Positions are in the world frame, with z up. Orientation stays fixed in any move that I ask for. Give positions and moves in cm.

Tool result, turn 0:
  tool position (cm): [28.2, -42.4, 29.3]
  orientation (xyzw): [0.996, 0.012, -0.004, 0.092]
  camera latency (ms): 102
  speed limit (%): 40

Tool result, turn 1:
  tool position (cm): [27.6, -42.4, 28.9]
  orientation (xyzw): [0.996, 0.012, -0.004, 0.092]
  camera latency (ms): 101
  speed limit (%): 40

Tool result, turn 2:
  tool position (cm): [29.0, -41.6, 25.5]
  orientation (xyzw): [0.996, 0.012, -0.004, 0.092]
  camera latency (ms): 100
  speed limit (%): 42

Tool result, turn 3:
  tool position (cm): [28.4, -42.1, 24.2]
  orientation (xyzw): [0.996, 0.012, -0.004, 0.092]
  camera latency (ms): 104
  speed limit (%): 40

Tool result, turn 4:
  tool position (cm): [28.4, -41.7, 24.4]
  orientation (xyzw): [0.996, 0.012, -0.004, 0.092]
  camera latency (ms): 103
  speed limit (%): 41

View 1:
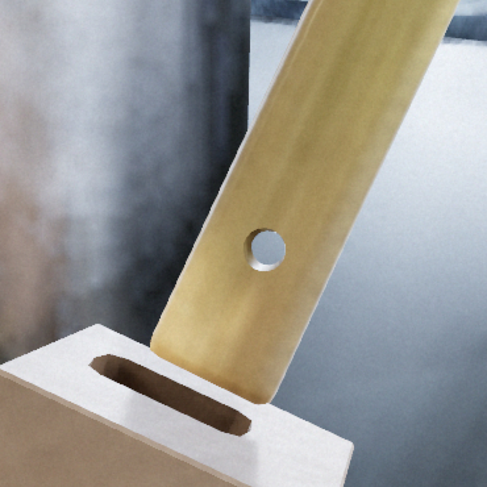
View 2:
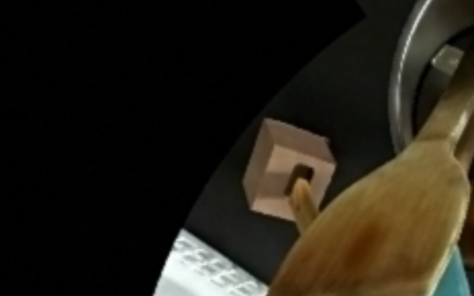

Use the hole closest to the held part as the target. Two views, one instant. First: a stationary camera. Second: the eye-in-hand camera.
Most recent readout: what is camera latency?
103 ms
